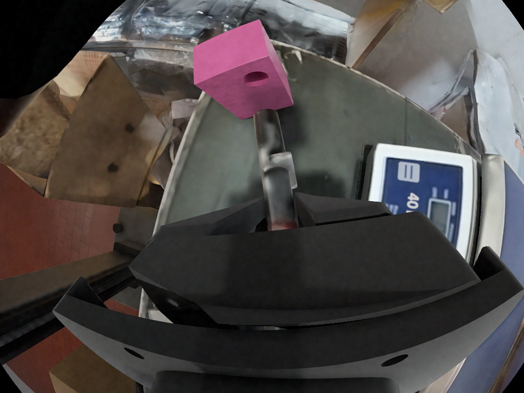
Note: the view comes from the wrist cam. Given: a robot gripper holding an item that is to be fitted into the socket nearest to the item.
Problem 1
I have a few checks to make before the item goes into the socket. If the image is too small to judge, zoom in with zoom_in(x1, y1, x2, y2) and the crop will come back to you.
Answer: zoom_in(210, 50, 370, 210)
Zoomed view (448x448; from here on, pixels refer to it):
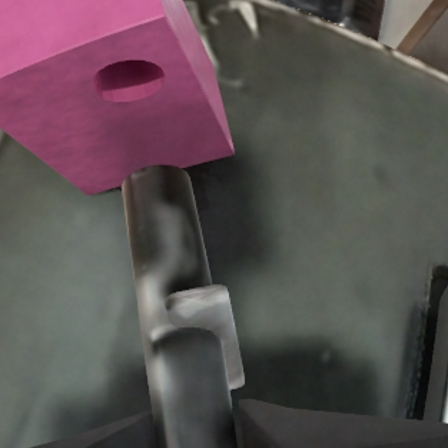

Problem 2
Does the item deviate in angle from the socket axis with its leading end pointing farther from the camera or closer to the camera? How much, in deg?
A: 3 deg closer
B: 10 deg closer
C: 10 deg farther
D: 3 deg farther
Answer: C

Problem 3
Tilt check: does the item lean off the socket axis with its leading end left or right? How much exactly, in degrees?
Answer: 1 deg right

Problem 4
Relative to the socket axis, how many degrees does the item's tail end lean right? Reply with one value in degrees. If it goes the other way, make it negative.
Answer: -1

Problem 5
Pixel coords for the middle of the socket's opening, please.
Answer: [128, 81]

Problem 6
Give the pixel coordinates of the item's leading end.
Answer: [155, 183]

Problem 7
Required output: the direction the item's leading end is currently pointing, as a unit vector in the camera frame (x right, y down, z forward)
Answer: [-0.13, -0.96, 0.24]

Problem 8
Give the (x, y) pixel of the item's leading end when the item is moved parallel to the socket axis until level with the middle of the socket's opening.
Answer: [136, 81]
